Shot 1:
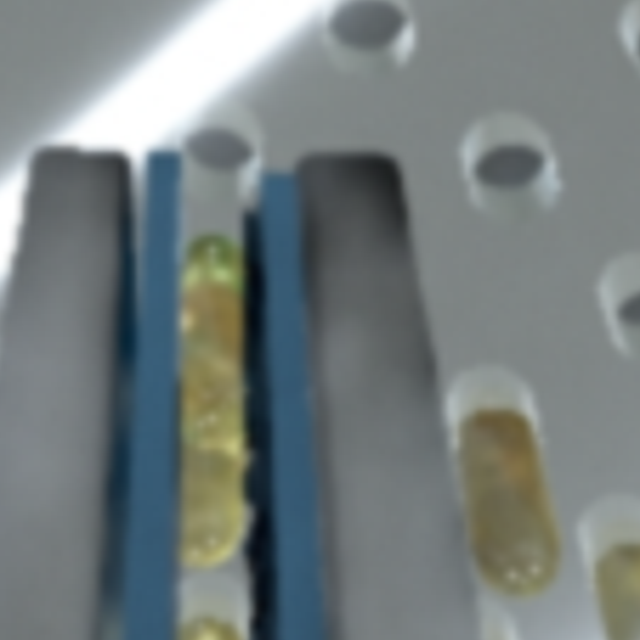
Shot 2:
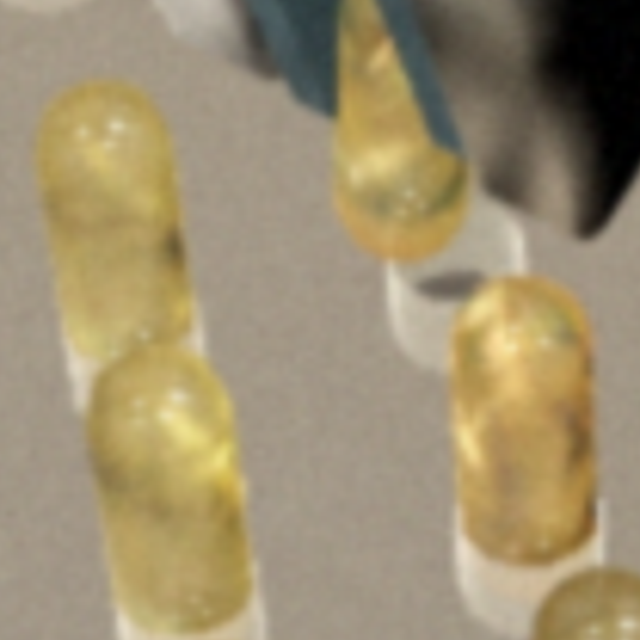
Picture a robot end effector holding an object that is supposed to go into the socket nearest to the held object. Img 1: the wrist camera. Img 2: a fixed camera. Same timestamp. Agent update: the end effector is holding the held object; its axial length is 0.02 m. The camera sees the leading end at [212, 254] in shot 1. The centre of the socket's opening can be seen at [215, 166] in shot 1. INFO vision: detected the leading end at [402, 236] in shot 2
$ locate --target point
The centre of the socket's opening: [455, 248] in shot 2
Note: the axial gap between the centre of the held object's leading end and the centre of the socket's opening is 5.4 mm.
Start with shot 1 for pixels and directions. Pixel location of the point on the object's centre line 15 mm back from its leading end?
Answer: [212, 381]

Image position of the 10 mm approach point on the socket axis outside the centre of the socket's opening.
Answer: [204, 232]

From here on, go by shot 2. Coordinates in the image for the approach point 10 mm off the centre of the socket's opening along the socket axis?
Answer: [445, 104]

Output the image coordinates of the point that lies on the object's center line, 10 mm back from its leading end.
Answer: [404, 95]

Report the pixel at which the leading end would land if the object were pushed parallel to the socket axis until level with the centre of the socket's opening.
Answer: [408, 311]

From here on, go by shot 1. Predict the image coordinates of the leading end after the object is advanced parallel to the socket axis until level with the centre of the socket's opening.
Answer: [217, 218]

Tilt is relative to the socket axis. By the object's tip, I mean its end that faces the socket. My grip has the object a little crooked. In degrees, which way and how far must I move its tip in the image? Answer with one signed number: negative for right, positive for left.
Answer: -5°

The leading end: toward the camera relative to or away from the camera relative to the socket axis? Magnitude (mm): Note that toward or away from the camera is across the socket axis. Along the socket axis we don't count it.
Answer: away, 4.2 mm

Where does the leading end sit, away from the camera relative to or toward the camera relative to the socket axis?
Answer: away
